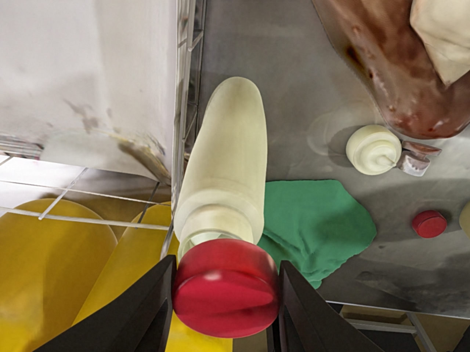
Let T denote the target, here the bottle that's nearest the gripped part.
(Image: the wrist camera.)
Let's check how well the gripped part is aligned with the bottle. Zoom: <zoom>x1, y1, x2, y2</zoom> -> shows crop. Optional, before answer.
<zoom>150, 140, 330, 320</zoom>
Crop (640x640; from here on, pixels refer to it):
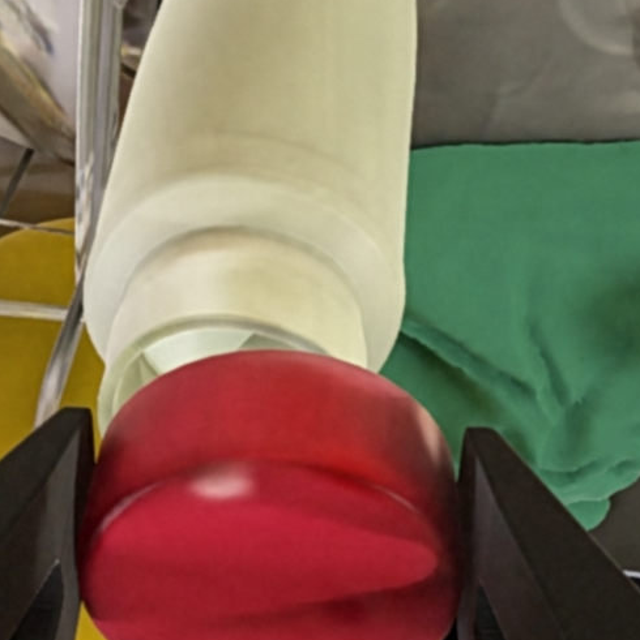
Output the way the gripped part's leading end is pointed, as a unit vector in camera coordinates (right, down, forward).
[0.03, -0.50, 0.87]
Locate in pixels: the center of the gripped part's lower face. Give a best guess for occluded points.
(275, 483)
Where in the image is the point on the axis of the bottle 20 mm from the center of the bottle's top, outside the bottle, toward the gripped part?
(212, 559)
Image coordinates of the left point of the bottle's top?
(94, 410)
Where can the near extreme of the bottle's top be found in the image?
(237, 316)
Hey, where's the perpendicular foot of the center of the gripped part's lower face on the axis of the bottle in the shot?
(217, 519)
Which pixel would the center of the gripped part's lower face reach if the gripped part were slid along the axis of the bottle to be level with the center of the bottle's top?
(281, 386)
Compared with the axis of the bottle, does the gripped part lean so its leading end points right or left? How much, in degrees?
0 degrees
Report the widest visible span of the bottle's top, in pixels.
268 px
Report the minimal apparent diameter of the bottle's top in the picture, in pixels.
197 px
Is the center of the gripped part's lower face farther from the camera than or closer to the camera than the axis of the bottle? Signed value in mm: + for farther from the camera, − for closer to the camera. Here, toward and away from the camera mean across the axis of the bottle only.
-6
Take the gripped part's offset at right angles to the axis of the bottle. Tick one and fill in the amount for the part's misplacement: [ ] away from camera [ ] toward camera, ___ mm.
Toward camera, 6 mm
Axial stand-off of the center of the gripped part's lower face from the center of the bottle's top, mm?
15 mm
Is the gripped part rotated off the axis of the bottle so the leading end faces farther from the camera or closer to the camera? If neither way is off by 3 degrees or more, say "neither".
neither
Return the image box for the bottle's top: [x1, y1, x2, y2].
[95, 316, 363, 514]
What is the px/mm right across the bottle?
8.2
